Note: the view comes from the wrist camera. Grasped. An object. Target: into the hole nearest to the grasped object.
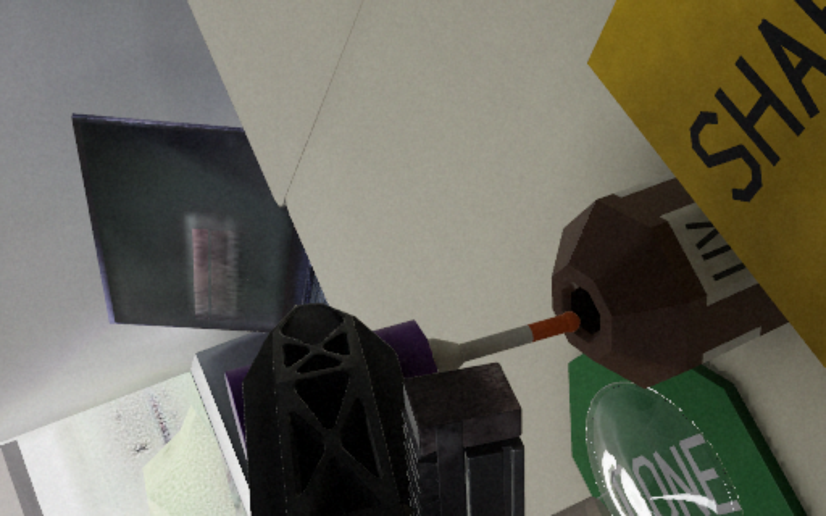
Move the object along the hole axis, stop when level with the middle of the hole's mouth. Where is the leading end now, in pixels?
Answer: (605, 307)
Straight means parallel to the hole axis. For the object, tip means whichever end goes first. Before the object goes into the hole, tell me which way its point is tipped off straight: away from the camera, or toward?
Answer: Toward
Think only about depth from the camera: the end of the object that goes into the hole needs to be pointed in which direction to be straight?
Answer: Away from the camera
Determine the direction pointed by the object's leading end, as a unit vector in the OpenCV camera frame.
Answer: [0.94, -0.24, 0.25]
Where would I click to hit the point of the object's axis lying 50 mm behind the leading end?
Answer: (361, 382)
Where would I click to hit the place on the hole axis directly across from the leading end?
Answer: (554, 323)
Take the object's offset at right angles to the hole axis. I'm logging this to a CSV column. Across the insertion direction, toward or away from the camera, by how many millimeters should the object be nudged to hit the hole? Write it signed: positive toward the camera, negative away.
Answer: -10.6
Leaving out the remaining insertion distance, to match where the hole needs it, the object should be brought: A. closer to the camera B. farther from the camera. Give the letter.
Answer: B
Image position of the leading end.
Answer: (578, 319)
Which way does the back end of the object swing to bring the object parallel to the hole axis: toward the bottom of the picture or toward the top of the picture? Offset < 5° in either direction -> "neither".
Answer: down
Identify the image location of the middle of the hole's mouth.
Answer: (580, 312)
